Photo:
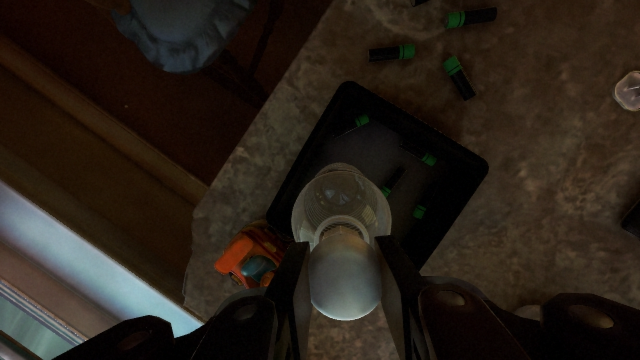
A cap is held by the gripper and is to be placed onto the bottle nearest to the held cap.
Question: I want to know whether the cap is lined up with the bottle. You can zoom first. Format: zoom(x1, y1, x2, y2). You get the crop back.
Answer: zoom(270, 200, 410, 340)
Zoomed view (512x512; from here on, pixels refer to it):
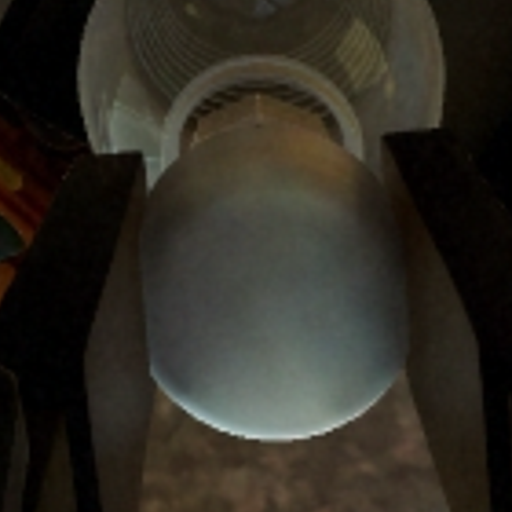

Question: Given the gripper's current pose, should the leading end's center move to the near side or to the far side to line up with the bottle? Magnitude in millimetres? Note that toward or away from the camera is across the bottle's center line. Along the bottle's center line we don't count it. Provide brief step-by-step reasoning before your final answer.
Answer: Leading end at (267, 254), bottle at (262, 197)
Gap along the axis ≈ 20.5 mm
Pushed straight on, it lands at (264, 173)
Its miss has a component of 23.4 px to the near side
Scale that way ≈ 7.81 px/mm
Offset = 23.4 / 7.81 = 3.0 mm
Answer: 3.0 mm to the far side

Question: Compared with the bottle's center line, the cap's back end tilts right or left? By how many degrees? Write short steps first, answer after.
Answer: Leading end at (267, 254)
10 mm back along its center line: (272, 306)
If it were straight, that would be at (270, 308)
The difference has a component of 2.0 px right
At about 11.25 px/mm, that's 2.0 / 11.25 = 0.2 mm
Its back end leans asin(0.2 / 10) = 1° that way, so its leading end points left
Answer: 1 degree right

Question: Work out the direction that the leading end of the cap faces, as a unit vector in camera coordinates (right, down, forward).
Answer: [0.05, -0.11, 0.99]

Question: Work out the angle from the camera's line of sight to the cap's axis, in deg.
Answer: 26

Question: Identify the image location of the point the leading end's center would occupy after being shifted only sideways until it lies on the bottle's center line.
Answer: (266, 282)
